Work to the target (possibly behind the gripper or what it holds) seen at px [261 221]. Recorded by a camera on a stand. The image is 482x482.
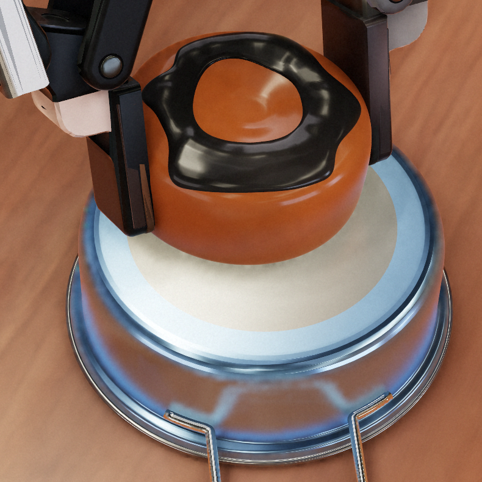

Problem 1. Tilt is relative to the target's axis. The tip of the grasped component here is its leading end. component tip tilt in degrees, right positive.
-4

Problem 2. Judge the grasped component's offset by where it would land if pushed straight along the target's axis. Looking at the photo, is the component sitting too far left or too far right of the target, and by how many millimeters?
Too far left, 6 mm

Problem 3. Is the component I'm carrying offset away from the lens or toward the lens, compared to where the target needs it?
It's offset away from the lens.

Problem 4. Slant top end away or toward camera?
toward

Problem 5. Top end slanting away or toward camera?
away
